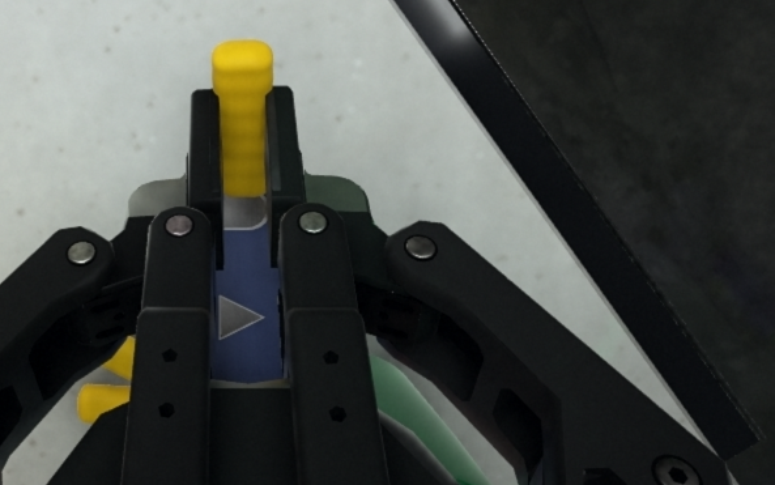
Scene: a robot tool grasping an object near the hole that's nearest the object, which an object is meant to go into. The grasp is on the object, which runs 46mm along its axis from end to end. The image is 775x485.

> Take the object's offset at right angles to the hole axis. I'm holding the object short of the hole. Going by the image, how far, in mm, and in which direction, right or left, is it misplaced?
3.0 mm, right

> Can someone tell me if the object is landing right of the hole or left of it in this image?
It's landing right of it.

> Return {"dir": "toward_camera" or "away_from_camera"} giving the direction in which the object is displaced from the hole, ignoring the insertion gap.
{"dir": "toward_camera"}

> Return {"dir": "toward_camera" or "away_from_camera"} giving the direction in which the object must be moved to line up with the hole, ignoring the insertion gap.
{"dir": "away_from_camera"}

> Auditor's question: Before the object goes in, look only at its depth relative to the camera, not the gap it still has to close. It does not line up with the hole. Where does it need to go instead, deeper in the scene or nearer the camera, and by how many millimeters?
Deeper in the scene, 2.2 mm
